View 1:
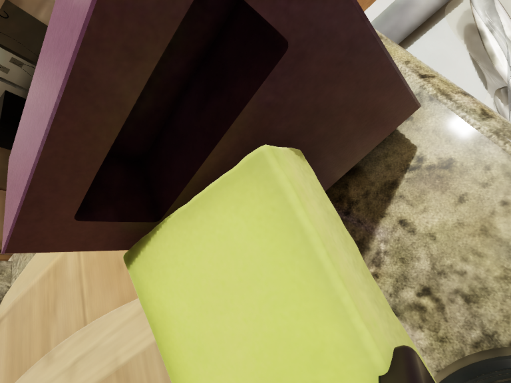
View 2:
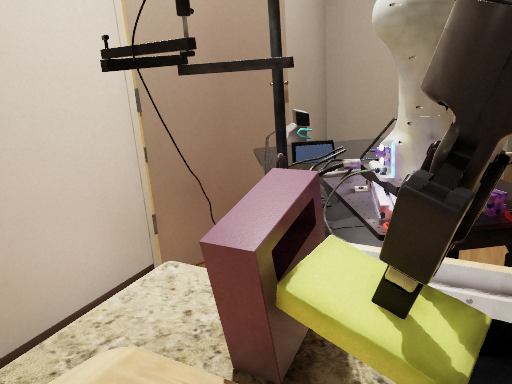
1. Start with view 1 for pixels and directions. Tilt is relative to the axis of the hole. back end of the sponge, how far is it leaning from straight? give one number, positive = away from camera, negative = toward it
+18°
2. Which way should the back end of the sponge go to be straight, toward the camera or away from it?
Toward the camera, by 18°.
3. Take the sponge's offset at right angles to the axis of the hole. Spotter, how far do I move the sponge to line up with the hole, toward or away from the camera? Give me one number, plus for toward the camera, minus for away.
+20 mm
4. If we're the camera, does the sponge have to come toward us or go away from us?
toward us
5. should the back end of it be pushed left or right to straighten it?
left
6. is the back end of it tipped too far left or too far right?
right
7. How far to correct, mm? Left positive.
1 mm
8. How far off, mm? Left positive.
-1 mm
